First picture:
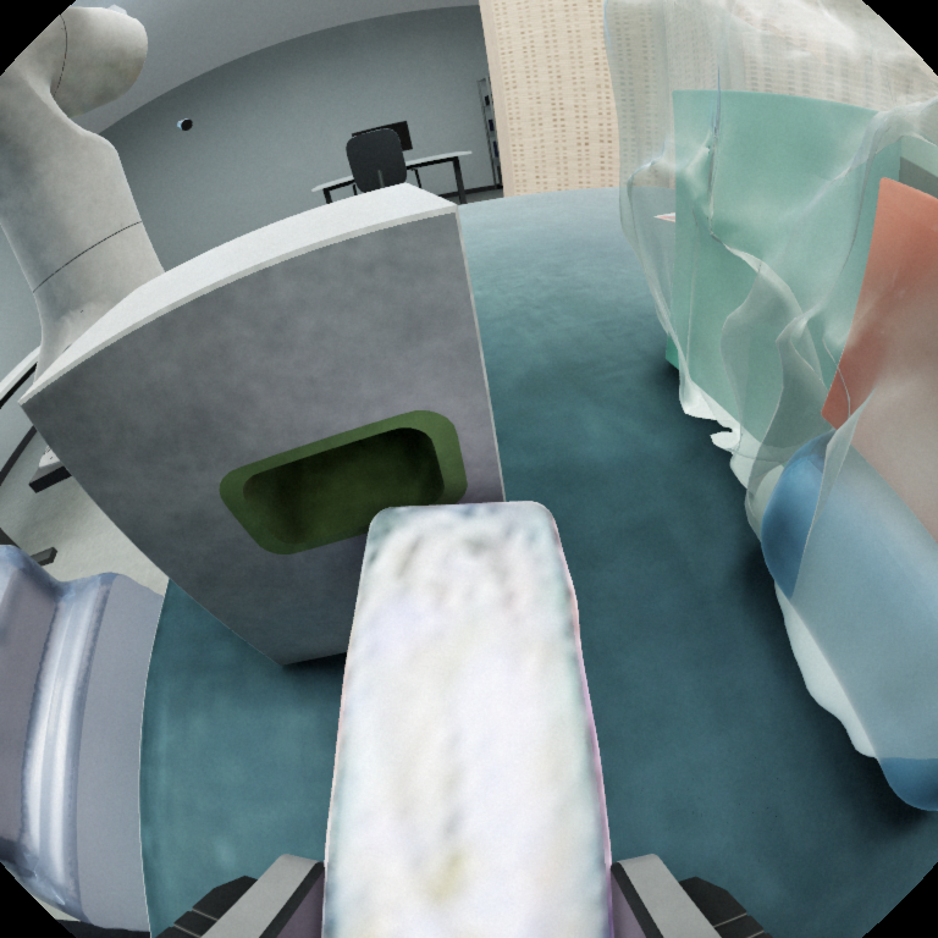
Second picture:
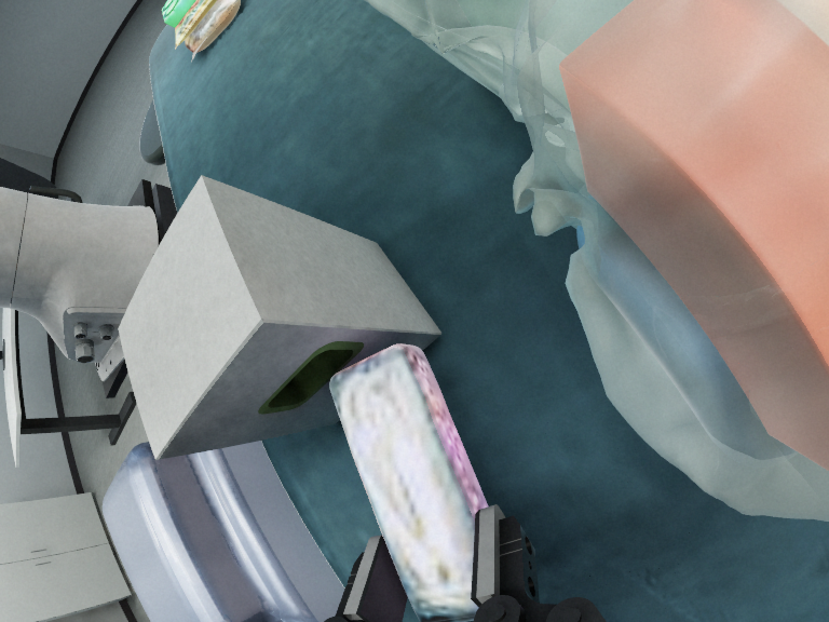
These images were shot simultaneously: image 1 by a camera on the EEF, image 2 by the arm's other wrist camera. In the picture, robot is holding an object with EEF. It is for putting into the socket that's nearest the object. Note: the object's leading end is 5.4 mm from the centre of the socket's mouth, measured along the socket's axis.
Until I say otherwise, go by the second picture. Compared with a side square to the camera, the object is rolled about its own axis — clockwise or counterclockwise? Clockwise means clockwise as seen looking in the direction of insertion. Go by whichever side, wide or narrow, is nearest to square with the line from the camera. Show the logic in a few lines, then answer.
Across its leading end, its midline runs from (338, 375) to (409, 341)
Square to the camera, that would run from (332, 373) to (412, 344)
So it's rolled about 25° counterclockwise
=> counterclockwise

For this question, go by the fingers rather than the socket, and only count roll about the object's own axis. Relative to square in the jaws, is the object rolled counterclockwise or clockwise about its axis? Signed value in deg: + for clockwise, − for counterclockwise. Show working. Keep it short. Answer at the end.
Across its leading end, its midline runs from (338, 375) to (409, 341)
Square in the fingers, that would run from (338, 375) to (409, 341)
So it's rolled about 0°
=> 0

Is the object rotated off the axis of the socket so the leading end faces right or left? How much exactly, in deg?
right, 11°

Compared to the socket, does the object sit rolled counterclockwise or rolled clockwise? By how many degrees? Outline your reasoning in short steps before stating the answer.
Across its leading end, its midline runs from (338, 375) to (409, 341)
Matched to the socket, that would run from (341, 374) to (406, 341)
So it's rolled about 7° clockwise
=> clockwise, 7°

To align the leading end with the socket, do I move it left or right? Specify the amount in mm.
left, 24.0 mm

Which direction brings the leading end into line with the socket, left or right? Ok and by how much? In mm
left, 24.0 mm

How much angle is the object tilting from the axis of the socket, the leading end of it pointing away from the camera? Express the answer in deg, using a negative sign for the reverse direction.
-7

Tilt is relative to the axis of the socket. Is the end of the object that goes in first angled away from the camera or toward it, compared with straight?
toward
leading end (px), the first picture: (464, 525)
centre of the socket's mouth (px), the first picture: (344, 492)
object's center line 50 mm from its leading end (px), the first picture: (468, 790)
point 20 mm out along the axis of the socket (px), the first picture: (350, 579)
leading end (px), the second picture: (372, 359)
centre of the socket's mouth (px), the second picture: (309, 379)
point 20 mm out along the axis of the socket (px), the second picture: (336, 426)
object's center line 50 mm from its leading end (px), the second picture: (421, 487)
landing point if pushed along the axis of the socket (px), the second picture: (365, 347)
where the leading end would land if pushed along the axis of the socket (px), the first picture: (457, 506)

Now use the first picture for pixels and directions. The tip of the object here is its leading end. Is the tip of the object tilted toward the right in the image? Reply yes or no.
yes
